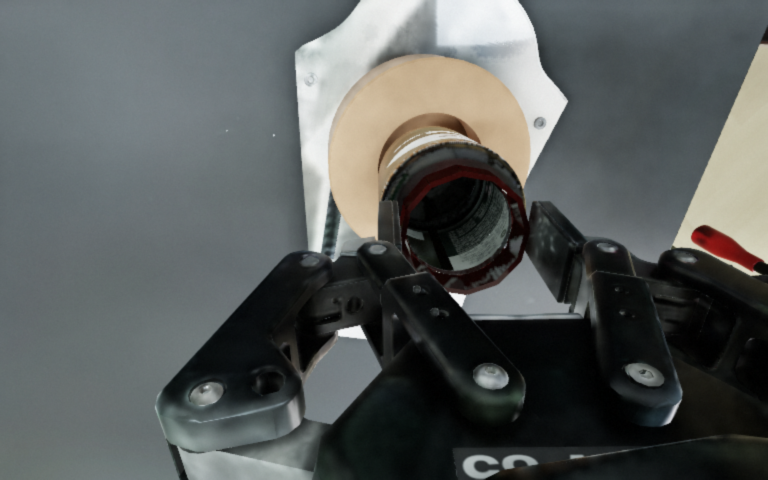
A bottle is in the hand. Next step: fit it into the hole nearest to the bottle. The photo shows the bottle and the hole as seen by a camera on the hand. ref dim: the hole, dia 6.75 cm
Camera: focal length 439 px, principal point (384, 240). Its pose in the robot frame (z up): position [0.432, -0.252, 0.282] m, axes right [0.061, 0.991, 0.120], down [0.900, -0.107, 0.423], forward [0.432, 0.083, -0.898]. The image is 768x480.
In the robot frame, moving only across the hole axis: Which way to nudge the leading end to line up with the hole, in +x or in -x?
-x
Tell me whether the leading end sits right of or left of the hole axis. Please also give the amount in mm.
Left, 3 mm
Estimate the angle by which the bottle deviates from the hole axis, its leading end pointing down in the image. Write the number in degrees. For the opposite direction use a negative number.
6.5
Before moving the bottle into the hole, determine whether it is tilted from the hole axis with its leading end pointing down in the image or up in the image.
Down
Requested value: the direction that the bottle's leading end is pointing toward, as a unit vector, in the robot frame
[0.12, 0.09, -0.99]
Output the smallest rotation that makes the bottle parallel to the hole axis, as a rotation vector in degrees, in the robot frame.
[-5, 7, 0]
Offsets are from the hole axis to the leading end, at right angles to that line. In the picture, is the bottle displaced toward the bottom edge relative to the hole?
Yes
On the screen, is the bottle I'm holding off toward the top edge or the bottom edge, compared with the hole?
bottom
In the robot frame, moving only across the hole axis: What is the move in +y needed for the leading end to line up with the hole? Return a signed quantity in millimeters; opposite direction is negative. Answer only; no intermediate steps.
3
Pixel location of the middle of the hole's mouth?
(431, 168)
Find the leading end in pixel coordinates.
(429, 178)
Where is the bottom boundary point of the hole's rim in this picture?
(429, 218)
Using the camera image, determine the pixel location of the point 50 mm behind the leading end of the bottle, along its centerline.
(441, 197)
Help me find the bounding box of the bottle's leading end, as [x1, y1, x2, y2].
[380, 128, 478, 225]
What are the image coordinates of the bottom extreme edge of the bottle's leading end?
(428, 225)
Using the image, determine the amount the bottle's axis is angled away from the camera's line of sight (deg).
12.8 deg
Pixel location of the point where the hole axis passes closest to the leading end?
(433, 171)
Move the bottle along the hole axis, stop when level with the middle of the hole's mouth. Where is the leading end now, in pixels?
(427, 175)
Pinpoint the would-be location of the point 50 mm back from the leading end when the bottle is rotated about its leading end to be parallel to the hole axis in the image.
(450, 207)
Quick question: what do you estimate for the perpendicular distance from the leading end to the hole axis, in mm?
5 mm
